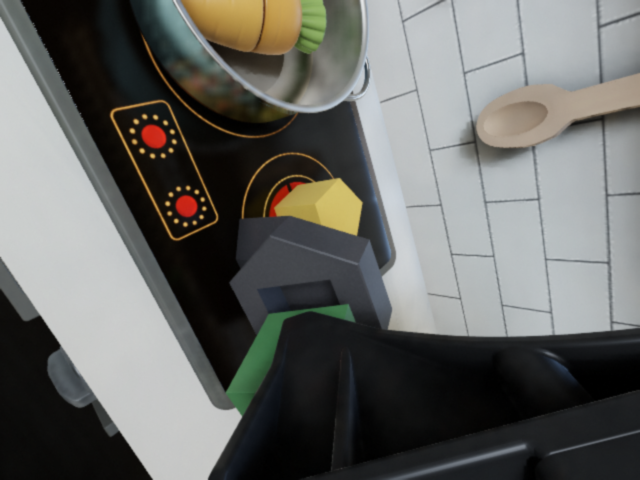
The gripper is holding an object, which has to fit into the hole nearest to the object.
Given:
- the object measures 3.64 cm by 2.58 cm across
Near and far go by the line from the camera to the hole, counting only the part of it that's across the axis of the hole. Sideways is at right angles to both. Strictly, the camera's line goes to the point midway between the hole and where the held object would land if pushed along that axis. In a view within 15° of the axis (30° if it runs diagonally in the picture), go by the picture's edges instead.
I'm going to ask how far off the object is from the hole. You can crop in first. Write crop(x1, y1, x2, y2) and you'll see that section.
crop(190, 180, 480, 470)
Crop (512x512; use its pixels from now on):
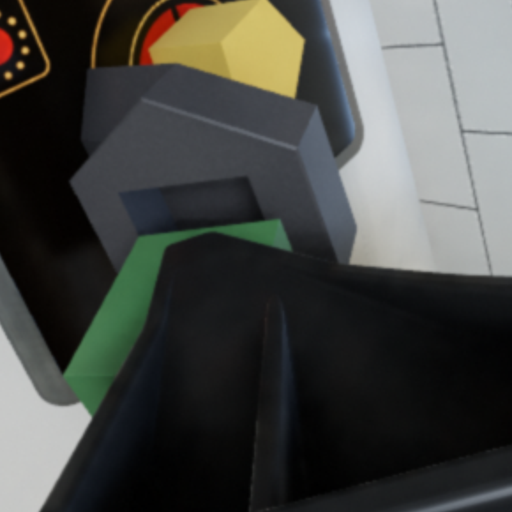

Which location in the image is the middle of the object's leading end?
(225, 269)

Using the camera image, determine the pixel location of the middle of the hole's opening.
(198, 229)

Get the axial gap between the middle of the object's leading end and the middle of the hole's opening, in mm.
14 mm

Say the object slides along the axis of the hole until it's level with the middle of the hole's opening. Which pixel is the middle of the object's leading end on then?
(243, 232)

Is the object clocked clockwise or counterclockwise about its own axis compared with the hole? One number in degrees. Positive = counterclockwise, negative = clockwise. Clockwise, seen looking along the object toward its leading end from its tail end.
-1

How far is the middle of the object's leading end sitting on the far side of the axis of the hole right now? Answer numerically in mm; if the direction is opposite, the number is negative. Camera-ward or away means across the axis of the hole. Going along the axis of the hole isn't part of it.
-7

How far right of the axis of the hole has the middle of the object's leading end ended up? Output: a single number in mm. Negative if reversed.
11

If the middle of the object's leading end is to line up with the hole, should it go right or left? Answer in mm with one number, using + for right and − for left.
-11

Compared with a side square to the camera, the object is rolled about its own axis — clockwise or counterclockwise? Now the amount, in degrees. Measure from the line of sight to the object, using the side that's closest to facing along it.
counterclockwise, 35 degrees

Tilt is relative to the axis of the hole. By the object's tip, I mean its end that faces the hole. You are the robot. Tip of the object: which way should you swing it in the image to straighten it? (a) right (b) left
a

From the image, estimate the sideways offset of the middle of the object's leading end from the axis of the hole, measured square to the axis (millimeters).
13 mm
